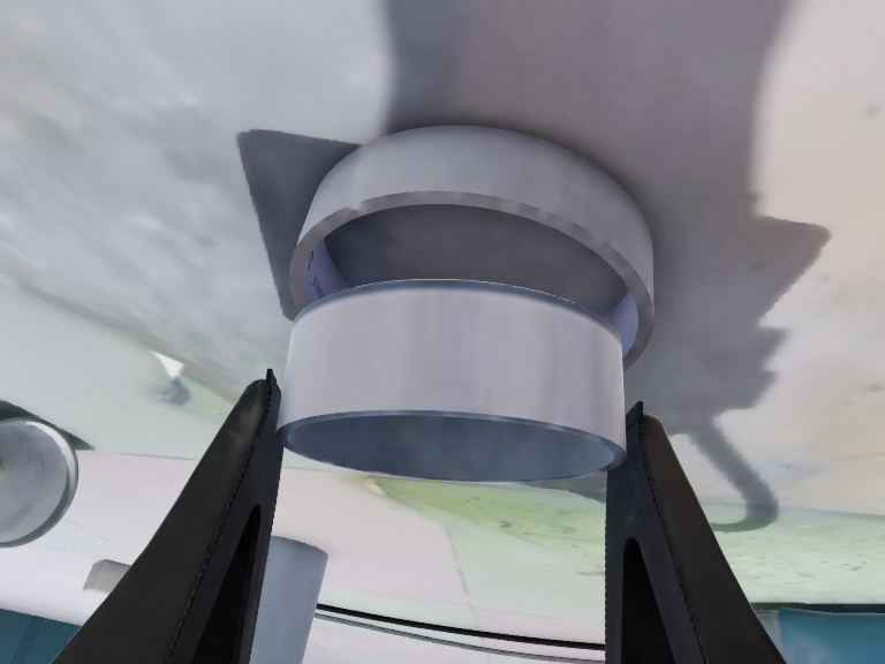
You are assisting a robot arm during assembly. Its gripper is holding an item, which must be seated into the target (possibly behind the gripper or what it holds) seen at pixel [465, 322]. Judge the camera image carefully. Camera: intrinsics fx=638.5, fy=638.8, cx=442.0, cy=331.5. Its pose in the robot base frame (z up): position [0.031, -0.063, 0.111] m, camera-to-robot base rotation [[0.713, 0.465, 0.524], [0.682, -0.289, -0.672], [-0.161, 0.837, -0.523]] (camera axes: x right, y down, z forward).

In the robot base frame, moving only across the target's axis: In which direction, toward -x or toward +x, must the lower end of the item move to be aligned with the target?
+x
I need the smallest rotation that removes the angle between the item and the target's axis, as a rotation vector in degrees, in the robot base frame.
[-4, -11, 0]
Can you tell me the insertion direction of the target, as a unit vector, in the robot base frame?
[0.00, 0.00, -1.00]
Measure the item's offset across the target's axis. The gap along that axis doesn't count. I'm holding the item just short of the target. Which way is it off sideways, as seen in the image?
Left.
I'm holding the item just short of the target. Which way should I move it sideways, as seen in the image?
Right.
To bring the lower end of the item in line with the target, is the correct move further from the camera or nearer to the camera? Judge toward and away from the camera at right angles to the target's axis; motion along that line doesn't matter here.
Further
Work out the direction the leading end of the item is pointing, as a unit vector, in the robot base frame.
[-0.20, 0.06, -0.98]
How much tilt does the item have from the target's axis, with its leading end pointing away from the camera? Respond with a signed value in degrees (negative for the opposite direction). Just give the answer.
-10
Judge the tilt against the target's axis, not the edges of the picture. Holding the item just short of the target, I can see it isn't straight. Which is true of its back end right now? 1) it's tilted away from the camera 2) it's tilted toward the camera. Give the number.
1
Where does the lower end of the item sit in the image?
x=455, y=349
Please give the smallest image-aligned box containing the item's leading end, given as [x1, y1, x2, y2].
[292, 277, 620, 394]
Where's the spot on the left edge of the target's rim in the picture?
x=302, y=293
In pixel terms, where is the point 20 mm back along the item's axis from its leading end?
x=449, y=455
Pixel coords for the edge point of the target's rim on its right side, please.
x=630, y=350
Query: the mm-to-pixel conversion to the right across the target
4.9
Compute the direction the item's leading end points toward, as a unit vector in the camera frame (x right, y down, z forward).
[0.06, -0.93, 0.37]
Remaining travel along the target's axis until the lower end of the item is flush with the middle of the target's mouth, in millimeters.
10.0 mm
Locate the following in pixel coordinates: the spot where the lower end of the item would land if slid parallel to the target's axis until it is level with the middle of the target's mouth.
x=462, y=306
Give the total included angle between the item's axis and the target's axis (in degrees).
12 deg
